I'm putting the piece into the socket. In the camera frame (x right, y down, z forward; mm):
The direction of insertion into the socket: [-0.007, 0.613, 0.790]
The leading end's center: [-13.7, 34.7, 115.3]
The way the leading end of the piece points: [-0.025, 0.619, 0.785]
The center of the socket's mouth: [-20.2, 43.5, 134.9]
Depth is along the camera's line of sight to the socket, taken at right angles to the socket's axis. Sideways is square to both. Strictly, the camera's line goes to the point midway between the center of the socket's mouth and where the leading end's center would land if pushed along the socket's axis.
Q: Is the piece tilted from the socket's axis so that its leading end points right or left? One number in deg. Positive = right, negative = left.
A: -1

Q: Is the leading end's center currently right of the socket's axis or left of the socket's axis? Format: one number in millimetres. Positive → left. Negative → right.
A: -4

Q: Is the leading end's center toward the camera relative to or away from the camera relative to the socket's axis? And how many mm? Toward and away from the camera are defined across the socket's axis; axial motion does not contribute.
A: Toward, 7 mm
